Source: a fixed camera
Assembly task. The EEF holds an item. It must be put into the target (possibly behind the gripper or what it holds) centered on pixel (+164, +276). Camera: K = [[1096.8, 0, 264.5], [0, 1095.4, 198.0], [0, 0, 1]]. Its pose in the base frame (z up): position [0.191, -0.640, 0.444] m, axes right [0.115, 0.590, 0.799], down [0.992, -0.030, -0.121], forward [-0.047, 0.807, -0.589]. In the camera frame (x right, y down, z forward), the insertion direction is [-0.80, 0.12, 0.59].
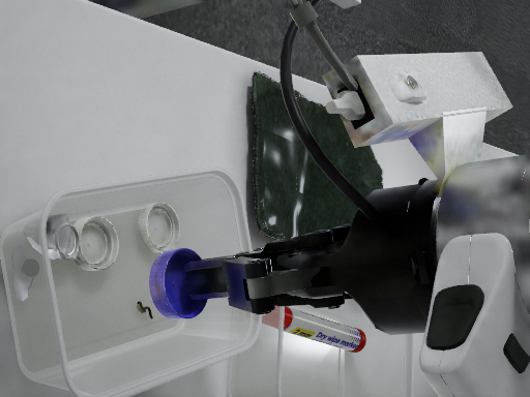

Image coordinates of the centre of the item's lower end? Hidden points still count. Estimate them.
(172, 284)

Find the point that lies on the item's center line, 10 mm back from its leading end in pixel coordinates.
(185, 283)

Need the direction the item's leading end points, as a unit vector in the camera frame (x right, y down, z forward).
[-0.80, 0.12, 0.59]

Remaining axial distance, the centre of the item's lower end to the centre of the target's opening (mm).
3.5 mm

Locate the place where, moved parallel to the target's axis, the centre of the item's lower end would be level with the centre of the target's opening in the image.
(167, 285)

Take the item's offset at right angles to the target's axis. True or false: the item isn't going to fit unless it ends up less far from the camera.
True

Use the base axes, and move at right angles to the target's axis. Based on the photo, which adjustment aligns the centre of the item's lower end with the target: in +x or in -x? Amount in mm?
5.0 mm -x

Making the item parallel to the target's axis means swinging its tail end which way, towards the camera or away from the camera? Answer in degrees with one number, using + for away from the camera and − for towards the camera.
0

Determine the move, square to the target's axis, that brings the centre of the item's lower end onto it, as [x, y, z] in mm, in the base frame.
[-5.0, -1.8, 0.0]

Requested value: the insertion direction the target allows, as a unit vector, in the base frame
[0.00, 0.00, -1.00]

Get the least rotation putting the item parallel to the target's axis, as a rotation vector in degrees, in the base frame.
[0, 0, 0]

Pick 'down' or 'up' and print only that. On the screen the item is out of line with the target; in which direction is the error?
down

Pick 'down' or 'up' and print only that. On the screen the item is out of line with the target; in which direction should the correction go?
up
